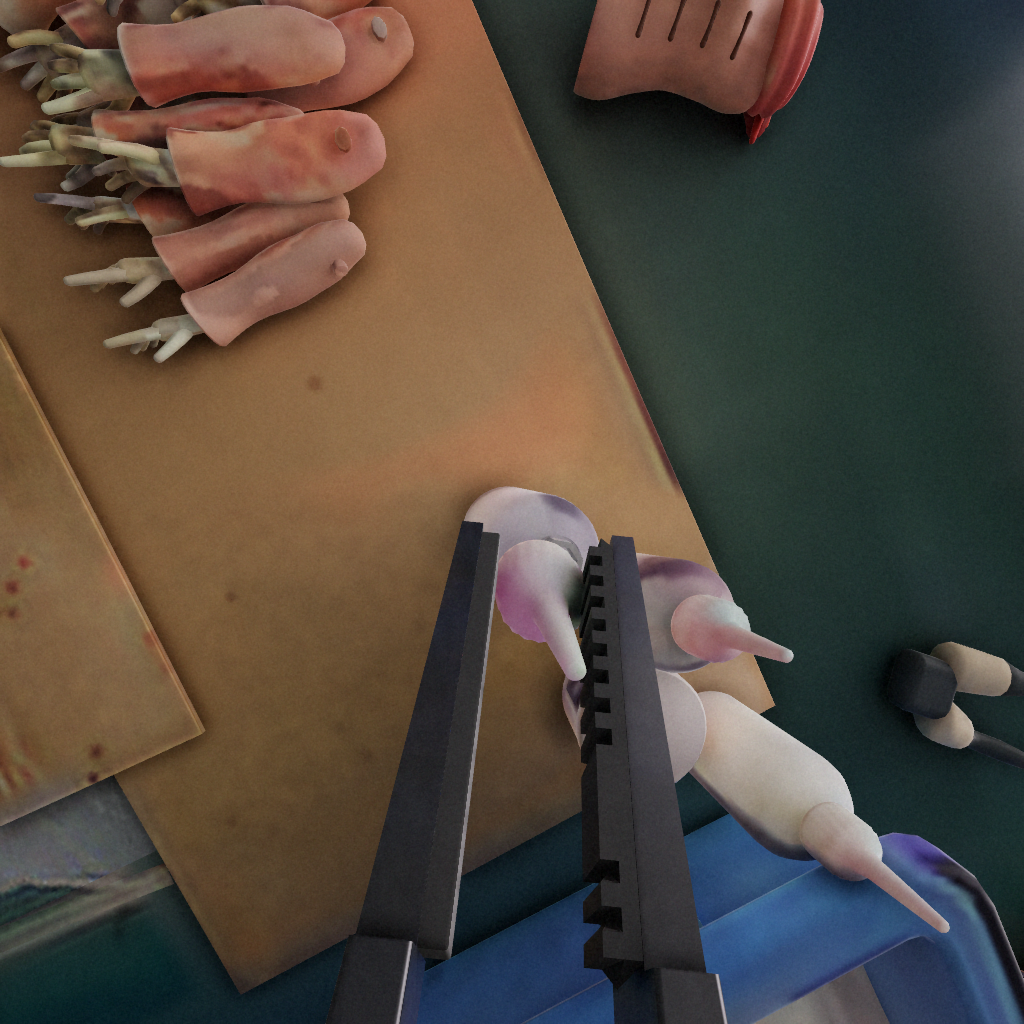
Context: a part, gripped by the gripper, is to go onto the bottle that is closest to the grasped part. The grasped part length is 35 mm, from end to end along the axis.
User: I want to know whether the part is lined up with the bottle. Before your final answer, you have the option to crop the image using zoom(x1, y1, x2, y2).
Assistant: zoom(370, 480, 630, 740)
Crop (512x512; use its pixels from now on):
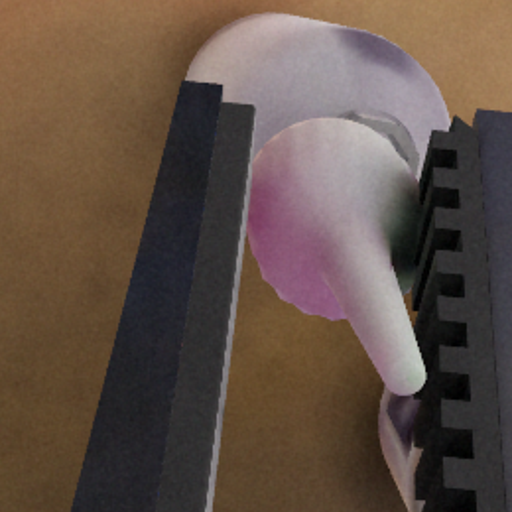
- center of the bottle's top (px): (370, 167)
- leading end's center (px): (324, 196)
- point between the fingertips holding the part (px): (342, 152)
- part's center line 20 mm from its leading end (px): (360, 282)
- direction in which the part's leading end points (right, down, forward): [-0.10, -0.21, 0.97]

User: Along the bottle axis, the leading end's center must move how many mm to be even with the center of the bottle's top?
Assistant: Unclear when looking along the axis: about 20 to 34 mm. A look from the side would help.
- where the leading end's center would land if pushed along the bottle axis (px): (292, 153)

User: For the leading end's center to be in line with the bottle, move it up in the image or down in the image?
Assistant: down

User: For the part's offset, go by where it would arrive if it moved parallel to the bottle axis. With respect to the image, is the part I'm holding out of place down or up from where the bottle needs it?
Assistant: up

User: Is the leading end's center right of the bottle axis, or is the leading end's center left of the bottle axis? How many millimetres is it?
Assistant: 10 mm left

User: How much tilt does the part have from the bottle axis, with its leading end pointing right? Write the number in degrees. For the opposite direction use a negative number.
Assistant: 0

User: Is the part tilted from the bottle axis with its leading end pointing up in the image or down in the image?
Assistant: up

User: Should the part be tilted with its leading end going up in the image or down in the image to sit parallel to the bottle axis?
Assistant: down
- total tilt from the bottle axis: 9°
